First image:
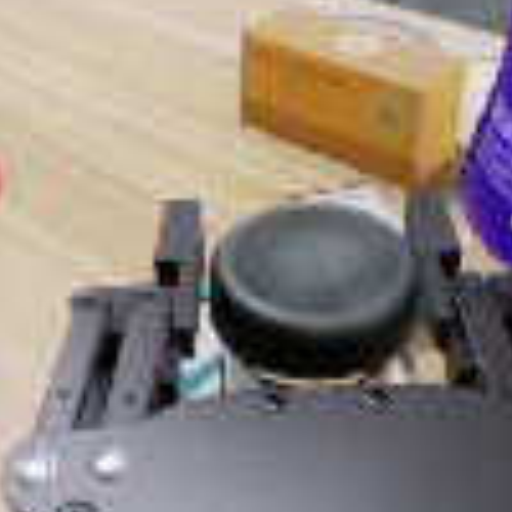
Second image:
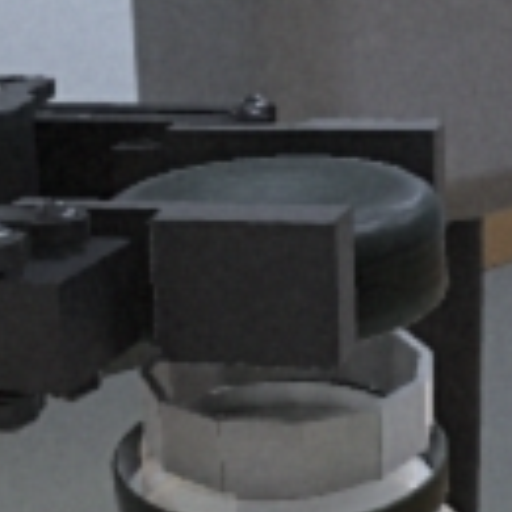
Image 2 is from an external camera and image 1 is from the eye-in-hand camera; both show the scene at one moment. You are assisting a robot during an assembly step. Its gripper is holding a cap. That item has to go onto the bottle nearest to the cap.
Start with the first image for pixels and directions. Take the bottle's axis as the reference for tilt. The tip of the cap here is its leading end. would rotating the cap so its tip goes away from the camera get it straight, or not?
no
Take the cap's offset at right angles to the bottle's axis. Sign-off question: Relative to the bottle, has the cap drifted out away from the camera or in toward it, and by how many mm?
In toward the camera, 2 mm
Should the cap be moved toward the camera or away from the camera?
away from the camera
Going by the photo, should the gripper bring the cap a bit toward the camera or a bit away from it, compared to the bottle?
A bit away from the camera, 2 mm.
